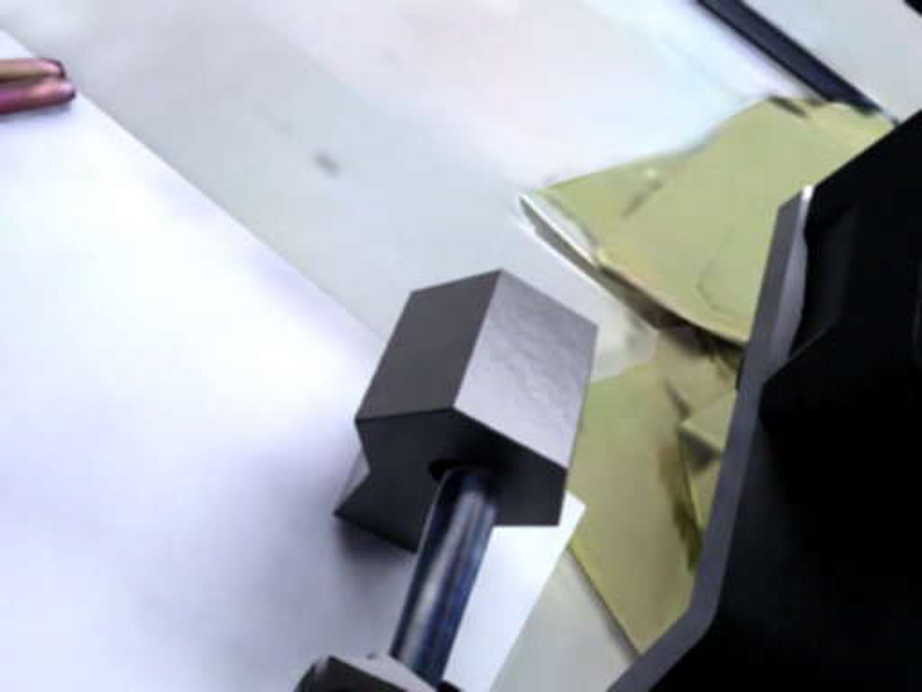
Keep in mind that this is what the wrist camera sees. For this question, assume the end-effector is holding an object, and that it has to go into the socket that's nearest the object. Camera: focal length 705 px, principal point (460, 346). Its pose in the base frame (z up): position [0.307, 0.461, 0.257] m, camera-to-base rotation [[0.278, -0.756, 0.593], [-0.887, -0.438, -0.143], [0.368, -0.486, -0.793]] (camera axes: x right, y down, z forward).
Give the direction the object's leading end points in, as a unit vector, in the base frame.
[1.00, -0.02, 0.00]
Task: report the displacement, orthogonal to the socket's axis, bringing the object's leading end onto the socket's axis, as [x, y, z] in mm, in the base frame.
[0.0, 2.8, -5.1]
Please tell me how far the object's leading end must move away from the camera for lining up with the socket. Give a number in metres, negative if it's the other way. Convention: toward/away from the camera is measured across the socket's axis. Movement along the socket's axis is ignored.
0.004
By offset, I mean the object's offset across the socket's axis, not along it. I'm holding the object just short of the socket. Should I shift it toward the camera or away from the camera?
I should shift it away from the camera.
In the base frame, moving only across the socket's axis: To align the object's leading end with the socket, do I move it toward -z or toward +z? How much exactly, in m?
0.005 m -z
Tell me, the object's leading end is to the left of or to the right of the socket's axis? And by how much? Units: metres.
0.004 m right
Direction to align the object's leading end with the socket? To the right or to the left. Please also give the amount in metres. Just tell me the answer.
0.004 m left
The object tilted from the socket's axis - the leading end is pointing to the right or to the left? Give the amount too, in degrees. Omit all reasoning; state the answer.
1.0° right
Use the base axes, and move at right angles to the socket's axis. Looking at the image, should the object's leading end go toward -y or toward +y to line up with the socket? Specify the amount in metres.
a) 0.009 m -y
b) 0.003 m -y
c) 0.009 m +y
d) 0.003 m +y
d
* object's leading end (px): (475, 478)
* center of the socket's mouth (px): (459, 476)
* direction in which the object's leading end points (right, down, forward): [0.29, -0.75, 0.60]
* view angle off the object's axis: 63.0°
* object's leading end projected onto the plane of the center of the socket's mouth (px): (476, 474)
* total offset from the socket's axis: 0.006 m
